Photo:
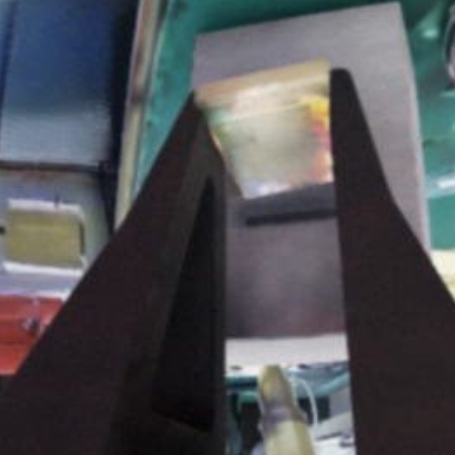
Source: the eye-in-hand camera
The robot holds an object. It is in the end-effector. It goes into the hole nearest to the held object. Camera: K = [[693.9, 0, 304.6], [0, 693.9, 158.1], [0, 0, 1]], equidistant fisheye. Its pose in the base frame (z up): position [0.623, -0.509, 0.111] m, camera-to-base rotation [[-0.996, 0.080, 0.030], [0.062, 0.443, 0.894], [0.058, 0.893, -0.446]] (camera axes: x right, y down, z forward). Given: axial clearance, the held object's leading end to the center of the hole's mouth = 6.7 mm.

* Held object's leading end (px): [298, 181]
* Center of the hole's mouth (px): [283, 206]
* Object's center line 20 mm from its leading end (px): [276, 125]
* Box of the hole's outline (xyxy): [225, 183, 345, 229]
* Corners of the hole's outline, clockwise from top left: [226, 196], [344, 183], [345, 216], [225, 229]
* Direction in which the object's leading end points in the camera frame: [0.19, 0.55, 0.81]
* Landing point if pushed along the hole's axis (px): [306, 193]
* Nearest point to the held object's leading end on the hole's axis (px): [275, 195]
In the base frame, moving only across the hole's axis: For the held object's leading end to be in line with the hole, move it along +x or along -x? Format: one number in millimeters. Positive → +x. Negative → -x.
5.1
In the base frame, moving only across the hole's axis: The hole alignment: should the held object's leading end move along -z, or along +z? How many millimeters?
2.4 mm +z
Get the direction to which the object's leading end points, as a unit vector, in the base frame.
[-0.13, 0.98, 0.14]
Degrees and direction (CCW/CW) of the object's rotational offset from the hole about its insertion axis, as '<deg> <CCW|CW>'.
7.3 CCW
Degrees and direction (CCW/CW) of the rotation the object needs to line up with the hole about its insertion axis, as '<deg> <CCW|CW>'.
7.3 CW
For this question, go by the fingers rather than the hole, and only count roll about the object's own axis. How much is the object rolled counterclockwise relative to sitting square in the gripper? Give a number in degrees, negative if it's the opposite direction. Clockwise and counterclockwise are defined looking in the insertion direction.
6.5
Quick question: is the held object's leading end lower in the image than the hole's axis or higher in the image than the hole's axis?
Higher
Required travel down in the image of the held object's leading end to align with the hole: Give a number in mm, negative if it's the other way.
2.7
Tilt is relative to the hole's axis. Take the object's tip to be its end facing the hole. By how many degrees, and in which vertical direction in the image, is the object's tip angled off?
8.4° down
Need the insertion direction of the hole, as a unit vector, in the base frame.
[-0.18, 0.98, 0.00]
